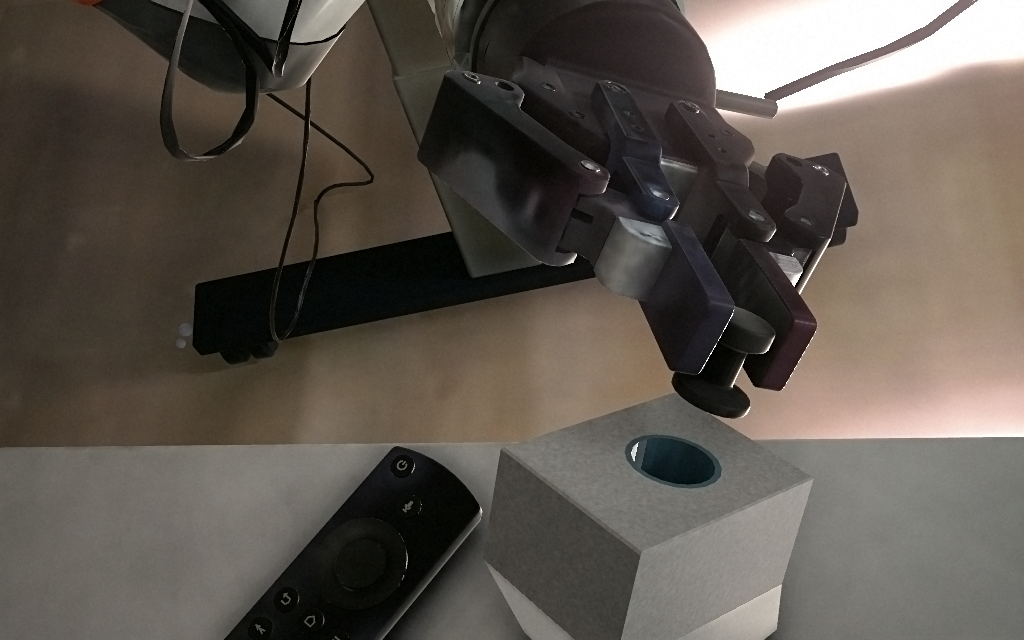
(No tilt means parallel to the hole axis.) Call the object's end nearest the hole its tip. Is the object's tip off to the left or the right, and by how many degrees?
The left, 10°

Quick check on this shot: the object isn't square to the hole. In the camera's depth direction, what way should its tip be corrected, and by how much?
Away from the camera, 6°

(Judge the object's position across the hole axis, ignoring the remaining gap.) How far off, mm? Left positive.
-5 mm

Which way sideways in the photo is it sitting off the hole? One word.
right

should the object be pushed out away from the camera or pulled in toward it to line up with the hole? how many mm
pulled in toward the camera, 6 mm

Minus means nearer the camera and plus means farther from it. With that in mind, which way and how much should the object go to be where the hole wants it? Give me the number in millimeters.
-6 mm

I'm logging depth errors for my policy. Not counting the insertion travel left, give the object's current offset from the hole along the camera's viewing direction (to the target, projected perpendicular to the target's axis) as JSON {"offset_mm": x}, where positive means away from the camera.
{"offset_mm": 6}
